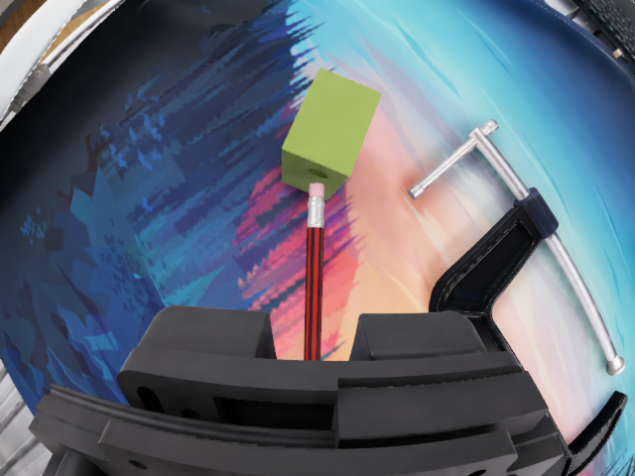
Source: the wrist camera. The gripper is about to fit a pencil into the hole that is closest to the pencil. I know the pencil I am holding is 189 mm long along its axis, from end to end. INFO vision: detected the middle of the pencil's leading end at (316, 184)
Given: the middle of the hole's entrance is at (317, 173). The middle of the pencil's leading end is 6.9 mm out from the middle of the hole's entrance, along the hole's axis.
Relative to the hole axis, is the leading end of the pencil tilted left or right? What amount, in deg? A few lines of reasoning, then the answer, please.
Leading end at (316, 184)
50 mm back along its center line: (314, 285)
If it were straight, that would be at (278, 278)
The difference has a component of 35.2 px right
At about 2.06 px/mm, that's 35.2 / 2.06 = 17.1 mm
Its tail end leans asin(17.1 / 50) = 20° that way, so its leading end points left
Answer: left, 20 deg
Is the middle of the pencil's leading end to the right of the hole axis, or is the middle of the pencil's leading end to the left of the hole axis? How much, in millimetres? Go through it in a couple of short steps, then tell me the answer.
Leading end at (316, 184), hole at (317, 173)
Gap along the axis ≈ 6.9 mm
Pushed straight in, it lands at (321, 171)
Its miss has a component of 3.1 px right
Scale that way ≈ 1.96 px/mm
Offset = 3.1 / 1.96 = 1.6 mm
Answer: right, 1.6 mm
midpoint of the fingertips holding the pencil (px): (310, 368)
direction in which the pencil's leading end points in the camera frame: [0.03, -1.00, 0.07]
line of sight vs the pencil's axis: 77 deg
